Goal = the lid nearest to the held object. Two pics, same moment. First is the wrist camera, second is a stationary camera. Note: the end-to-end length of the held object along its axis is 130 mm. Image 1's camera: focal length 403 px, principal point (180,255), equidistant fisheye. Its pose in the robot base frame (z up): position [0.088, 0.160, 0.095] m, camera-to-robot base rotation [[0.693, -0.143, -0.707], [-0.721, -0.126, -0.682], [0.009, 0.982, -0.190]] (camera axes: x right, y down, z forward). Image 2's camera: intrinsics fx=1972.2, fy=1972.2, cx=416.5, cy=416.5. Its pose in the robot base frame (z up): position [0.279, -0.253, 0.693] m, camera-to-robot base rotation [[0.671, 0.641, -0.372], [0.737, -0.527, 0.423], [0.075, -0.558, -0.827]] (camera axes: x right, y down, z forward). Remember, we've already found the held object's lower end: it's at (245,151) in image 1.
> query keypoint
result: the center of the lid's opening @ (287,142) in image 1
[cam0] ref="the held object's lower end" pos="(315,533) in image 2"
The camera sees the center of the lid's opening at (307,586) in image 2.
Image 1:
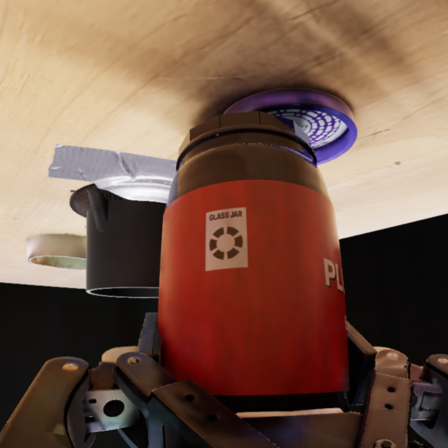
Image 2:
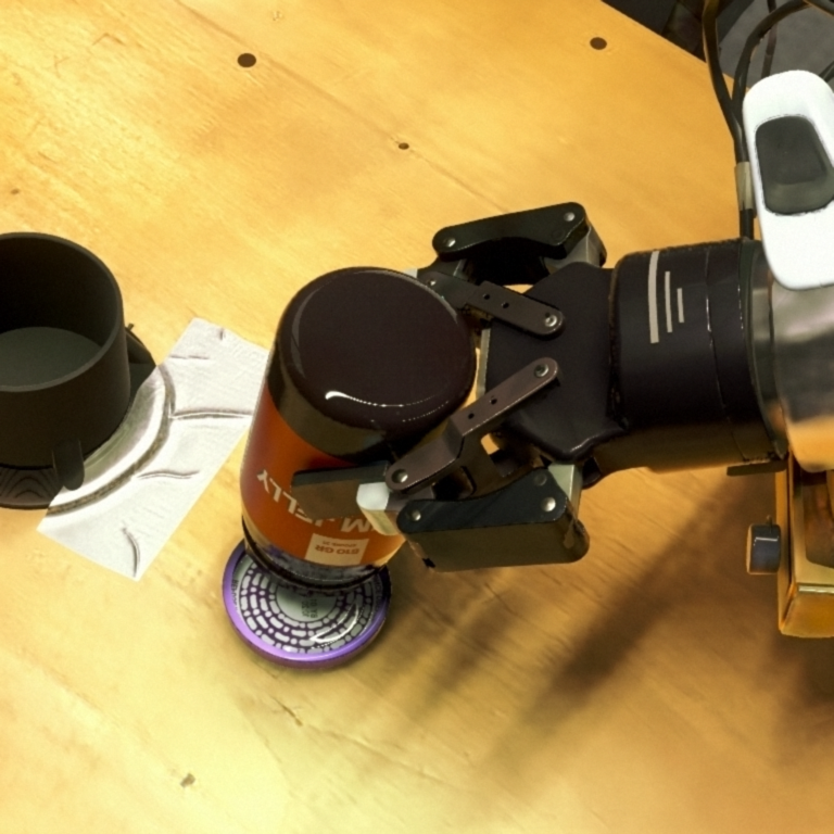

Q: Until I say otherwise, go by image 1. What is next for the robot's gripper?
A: Tilt the held object's back end 8° further from the camera, pivoting on its leading end. Shift the held object 0.0197 m to the right and 0.0062 m further from the camera. Then slide it straight in.
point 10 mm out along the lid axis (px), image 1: (289,161)
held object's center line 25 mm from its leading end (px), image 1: (248,200)
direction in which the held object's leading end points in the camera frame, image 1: [0.03, -0.95, 0.33]
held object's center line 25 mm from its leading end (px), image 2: (327,500)
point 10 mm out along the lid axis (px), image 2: (307,573)
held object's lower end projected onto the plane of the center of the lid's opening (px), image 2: (315,541)
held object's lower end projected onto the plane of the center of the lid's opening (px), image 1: (244,139)

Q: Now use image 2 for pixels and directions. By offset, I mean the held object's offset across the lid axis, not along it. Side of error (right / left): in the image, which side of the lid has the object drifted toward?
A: Right

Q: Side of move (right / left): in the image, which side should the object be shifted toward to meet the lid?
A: Left
